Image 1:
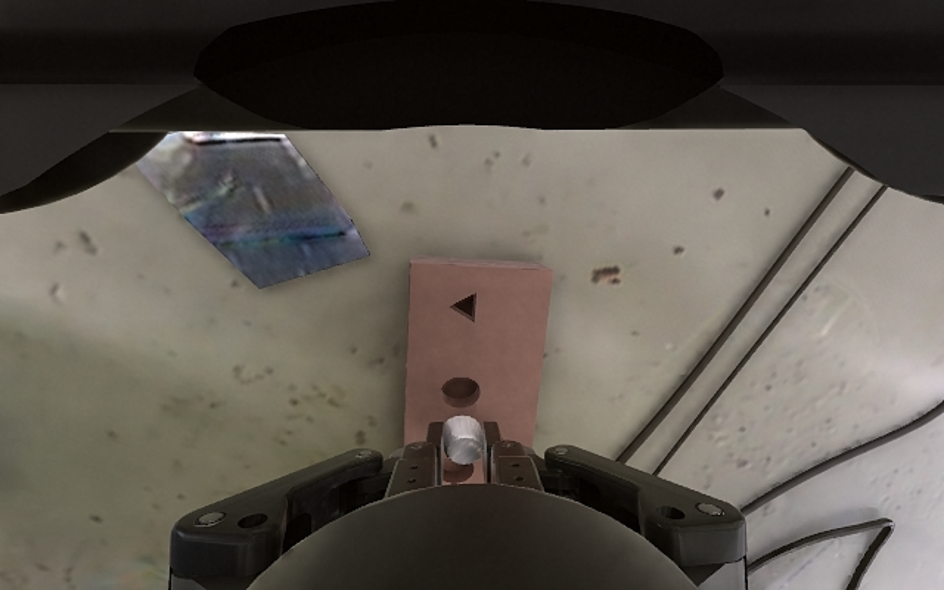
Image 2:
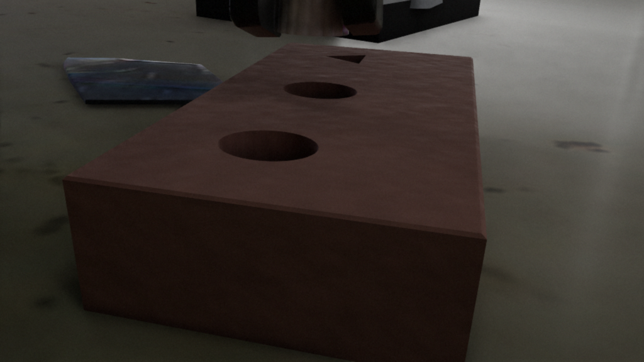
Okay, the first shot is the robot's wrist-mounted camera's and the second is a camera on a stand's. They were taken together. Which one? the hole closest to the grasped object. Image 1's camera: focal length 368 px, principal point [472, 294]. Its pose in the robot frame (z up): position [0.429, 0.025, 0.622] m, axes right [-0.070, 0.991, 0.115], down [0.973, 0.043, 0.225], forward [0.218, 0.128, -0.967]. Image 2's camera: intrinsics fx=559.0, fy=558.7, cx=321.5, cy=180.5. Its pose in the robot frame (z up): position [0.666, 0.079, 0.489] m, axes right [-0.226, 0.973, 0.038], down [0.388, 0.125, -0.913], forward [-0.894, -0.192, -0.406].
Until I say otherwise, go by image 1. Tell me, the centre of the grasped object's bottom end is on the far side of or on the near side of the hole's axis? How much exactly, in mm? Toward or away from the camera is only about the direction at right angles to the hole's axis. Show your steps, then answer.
Image 1: leading end at [461, 430], hole at [460, 392]
Image 2: leading end at [310, 32], hole at [320, 90]
Let g be the gap along the axis, d the offset away from image 1's camera, and s the offset to the right in image 1
s ≈ -2.7 mm
In image 1 it looks 17.3 mm out along the axis: 0.47 g + 0.88 d + 0.01 s = 17.3
In image 2 it looks 13.9 mm out along the axis: 0.97 g - 0.25 d = 13.9
Solving: g = 17.1 mm, d = 10.6 mm
Answer: 10.6 mm to the far side
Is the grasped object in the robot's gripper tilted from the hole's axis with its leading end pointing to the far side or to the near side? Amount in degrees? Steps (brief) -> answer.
Leading end at [461, 430]
10 mm back along its center line: [463, 442]
If it were straight, that would be at [463, 443]
The difference has a component of 0.8 px to the near side
At about 1.95 px/mm, that's 0.8 / 1.95 = 0.4 mm
Its back end leans asin(0.4 / 10) = 2° that way, so its leading end points to the far side
Answer: 2° to the far side
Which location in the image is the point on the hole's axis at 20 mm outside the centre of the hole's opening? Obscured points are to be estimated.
[464, 413]
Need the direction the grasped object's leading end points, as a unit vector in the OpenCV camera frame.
[-0.11, -0.18, 0.98]
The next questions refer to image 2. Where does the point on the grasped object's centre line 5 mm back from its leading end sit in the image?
[311, 10]
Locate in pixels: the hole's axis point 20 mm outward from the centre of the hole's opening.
[322, 14]
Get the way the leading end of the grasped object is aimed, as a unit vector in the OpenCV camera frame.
[-0.04, 0.93, 0.37]
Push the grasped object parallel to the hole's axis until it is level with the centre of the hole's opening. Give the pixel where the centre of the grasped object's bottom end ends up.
[308, 99]
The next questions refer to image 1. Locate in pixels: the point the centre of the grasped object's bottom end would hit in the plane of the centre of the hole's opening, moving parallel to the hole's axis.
[458, 411]
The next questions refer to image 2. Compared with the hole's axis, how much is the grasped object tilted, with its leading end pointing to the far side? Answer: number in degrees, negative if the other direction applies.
-2
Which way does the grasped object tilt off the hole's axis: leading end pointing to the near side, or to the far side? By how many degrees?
2° to the near side
